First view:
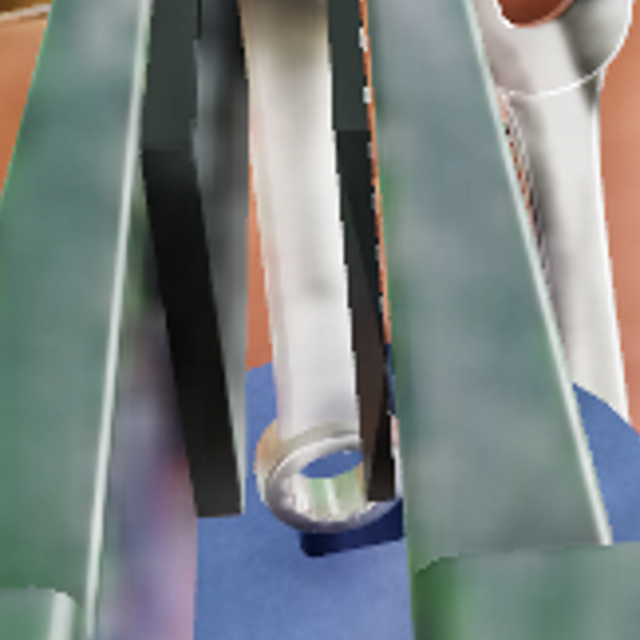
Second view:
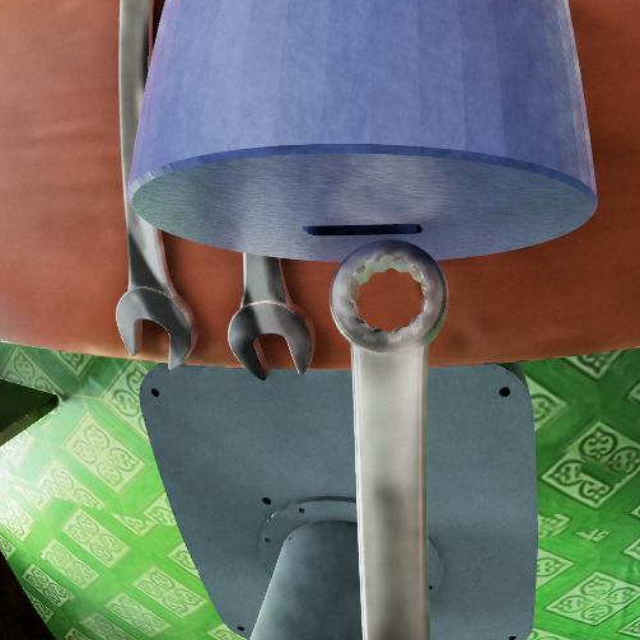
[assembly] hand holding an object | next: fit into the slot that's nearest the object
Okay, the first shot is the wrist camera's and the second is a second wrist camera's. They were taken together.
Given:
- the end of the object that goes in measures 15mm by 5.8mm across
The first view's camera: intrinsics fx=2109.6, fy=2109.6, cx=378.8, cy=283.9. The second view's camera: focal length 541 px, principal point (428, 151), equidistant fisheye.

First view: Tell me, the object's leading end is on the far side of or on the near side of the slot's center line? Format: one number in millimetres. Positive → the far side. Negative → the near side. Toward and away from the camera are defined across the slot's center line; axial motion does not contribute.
-0.2
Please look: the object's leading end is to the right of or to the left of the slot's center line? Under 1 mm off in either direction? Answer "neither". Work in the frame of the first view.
left
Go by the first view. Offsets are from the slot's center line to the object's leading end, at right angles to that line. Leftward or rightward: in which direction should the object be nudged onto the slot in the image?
Rightward
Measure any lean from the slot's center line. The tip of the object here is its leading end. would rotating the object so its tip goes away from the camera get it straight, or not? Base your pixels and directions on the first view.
no
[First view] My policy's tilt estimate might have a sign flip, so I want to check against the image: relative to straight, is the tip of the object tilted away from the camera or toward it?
The tip is tilted away from the camera.
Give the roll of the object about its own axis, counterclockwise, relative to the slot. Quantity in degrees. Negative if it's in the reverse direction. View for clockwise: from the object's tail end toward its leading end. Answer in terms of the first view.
-2
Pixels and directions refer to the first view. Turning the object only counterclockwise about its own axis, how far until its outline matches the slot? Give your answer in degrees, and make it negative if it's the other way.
2
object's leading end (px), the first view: (338, 515)
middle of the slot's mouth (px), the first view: (374, 522)
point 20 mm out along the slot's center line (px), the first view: (358, 366)
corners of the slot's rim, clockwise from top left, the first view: (292, 517), (442, 486), (458, 528), (304, 560)
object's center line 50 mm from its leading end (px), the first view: (293, 125)
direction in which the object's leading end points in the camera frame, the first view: [0.06, 0.73, 0.68]
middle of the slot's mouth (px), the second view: (362, 230)
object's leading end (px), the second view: (389, 242)
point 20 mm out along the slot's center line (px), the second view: (363, 383)
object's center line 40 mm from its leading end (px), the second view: (395, 553)
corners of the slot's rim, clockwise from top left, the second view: (298, 226), (420, 223), (423, 233), (311, 235)
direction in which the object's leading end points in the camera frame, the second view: [-0.03, -0.89, 0.46]
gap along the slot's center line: 1.7 mm
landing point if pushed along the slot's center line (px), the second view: (388, 229)
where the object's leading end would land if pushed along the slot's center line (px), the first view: (340, 528)
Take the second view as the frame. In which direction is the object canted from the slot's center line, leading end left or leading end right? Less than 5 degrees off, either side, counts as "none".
none
